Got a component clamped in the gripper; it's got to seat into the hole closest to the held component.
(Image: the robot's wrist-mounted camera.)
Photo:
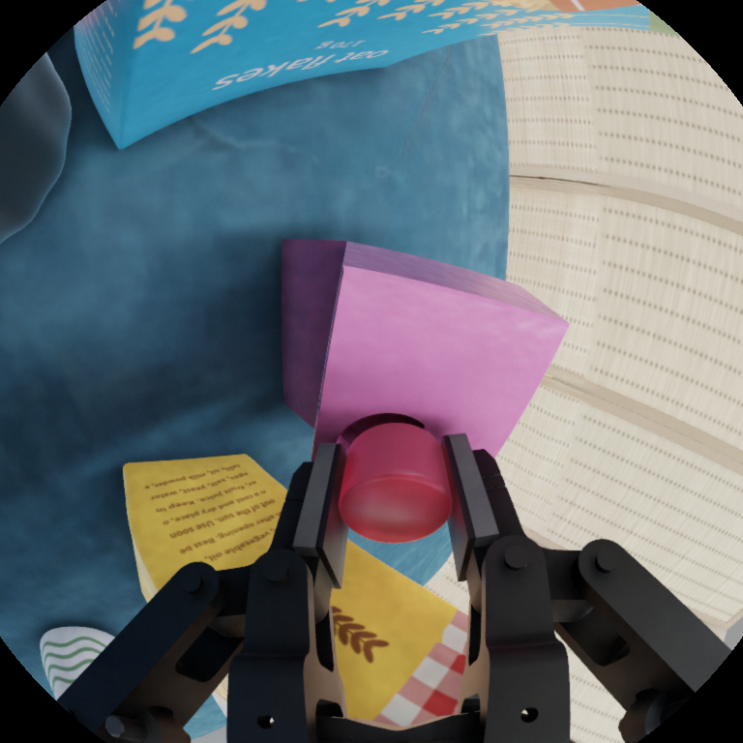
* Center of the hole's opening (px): (384, 449)
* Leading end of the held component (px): (395, 462)
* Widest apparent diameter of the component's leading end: 96 px
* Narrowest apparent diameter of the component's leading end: 72 px
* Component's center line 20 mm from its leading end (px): (395, 512)
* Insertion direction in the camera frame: [-0.04, -0.54, 0.84]
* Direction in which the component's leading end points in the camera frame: [0.06, -0.41, 0.91]
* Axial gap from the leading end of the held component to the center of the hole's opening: 5.5 mm
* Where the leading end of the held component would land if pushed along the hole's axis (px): (393, 449)
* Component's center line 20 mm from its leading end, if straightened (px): (402, 518)
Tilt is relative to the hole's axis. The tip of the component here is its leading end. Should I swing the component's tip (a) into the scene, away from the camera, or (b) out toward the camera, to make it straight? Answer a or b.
b
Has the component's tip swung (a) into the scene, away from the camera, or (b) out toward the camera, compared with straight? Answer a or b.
a
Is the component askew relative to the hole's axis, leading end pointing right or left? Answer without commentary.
Right
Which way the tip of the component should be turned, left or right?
It should be turned to the left.
